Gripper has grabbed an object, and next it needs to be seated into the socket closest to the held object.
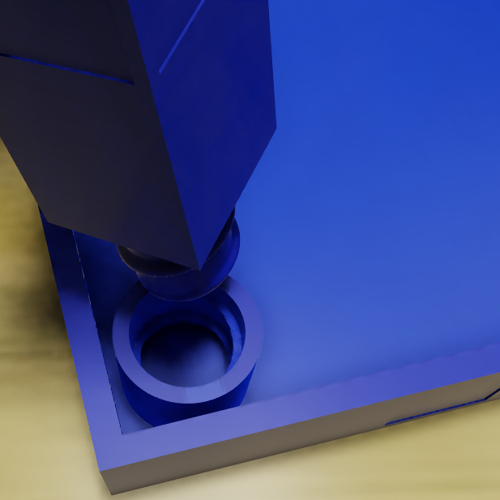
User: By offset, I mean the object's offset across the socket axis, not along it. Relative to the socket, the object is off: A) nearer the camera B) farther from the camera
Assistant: B
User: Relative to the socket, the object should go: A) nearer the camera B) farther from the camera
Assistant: A
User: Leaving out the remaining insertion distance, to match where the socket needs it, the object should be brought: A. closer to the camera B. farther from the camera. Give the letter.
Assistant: A
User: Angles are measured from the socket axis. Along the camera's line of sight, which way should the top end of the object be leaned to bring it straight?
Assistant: Toward the camera
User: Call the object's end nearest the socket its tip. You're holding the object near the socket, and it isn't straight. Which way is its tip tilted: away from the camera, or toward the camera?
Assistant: toward
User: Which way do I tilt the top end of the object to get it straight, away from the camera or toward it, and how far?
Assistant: Toward the camera, 5.6 degrees
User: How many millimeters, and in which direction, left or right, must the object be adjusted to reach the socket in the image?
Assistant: 1.0 mm, right
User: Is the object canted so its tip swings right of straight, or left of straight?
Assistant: Right
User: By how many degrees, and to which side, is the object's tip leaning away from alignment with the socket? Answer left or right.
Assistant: 10.9 degrees, right
